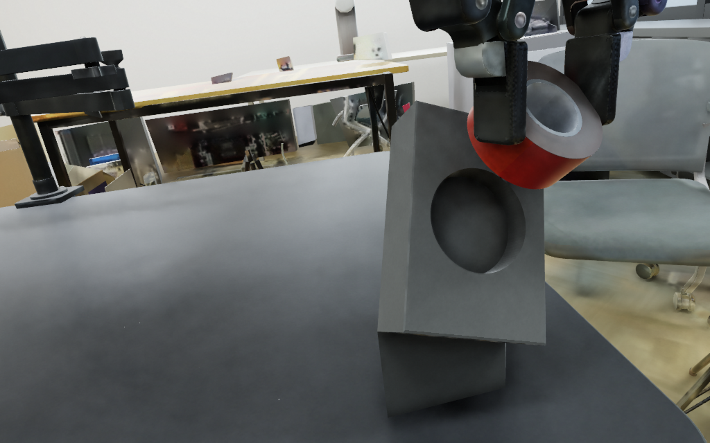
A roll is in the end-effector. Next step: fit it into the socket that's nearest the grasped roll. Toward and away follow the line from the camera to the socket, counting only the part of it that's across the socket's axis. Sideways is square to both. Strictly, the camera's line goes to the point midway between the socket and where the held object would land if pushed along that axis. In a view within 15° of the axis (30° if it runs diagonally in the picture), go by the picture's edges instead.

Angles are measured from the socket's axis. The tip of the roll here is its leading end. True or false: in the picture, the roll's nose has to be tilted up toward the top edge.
True
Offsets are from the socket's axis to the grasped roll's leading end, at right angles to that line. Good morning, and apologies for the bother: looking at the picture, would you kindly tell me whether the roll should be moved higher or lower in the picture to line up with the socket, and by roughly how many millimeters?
Lower, by 26 mm
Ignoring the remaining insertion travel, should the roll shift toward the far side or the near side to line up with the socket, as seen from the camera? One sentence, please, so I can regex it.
It should shift toward the near side.
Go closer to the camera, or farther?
Closer.
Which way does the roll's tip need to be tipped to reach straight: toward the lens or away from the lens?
Away from the lens, by 9°.
